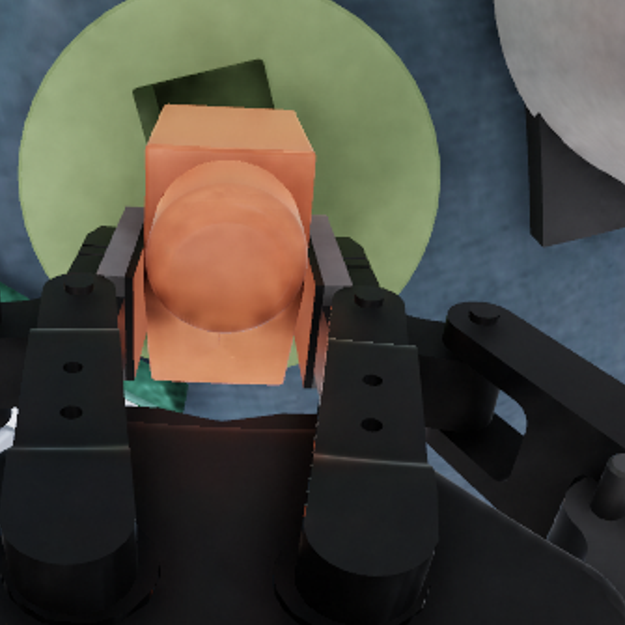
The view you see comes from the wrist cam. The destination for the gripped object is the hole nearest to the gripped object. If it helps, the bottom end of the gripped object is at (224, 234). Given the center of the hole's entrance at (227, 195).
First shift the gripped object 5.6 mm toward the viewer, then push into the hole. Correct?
Not yet. Roll the gripped object 16° anticlockwise, as seen from its back end. Then make that move, and slide it straight in.
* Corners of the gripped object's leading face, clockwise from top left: (163, 103), (297, 109), (279, 347), (159, 341)
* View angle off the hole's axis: 20°
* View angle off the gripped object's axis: 22°
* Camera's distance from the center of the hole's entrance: 18.0 cm
